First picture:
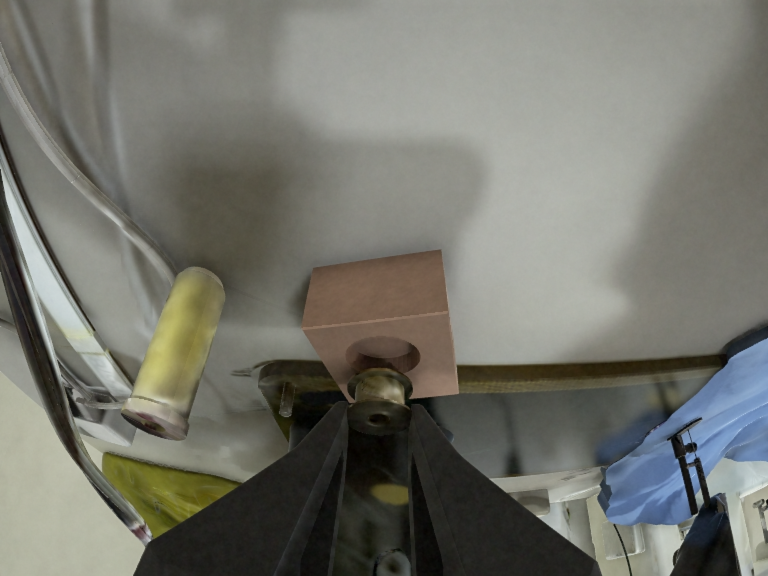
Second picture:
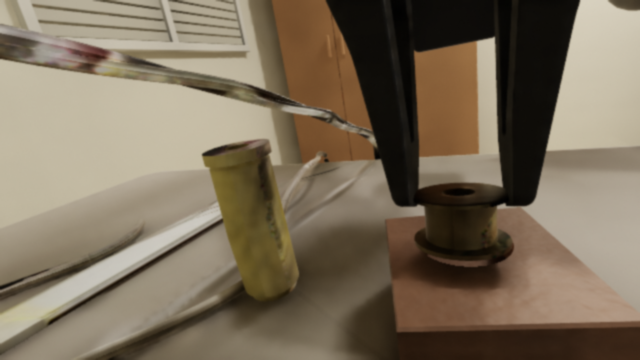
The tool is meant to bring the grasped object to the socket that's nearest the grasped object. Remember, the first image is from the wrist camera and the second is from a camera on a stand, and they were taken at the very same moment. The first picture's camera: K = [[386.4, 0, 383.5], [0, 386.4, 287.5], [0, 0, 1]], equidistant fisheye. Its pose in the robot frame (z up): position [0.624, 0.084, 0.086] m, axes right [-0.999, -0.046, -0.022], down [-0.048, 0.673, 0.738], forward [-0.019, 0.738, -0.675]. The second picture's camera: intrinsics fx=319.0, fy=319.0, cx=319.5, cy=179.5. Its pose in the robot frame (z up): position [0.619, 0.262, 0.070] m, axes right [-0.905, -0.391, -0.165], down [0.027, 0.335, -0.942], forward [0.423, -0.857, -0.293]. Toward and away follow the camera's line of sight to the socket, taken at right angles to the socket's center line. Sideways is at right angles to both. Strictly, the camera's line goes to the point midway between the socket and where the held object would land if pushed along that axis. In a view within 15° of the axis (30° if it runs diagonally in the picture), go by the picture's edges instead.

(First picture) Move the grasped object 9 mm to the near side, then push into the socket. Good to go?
Not yet. Tilt the grasped object's tail end 7° to the far side, pivoting on its leading end. Then make that move, and guide it straight in.
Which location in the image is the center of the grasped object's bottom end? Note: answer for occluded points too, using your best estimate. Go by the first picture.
[380, 387]
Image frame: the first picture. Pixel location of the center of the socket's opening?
[382, 358]
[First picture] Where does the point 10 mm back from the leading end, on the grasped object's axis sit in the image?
[379, 415]
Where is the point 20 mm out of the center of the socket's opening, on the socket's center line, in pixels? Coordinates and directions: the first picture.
[381, 419]
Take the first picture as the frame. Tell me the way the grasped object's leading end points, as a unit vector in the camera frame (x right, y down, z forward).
[0.02, -0.65, 0.76]
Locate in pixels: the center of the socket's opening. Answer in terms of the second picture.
[463, 241]
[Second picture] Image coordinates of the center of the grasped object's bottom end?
[460, 241]
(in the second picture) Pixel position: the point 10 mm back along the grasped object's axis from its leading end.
[458, 199]
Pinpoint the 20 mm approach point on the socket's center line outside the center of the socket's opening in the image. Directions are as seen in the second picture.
[460, 168]
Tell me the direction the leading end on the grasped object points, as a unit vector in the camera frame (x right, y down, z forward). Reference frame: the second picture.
[0.12, 0.98, 0.18]
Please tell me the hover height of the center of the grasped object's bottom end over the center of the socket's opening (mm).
5
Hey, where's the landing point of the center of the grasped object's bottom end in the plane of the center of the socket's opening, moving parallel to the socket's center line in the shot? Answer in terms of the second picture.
[461, 261]
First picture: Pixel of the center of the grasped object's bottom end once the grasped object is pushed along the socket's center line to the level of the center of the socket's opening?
[380, 373]
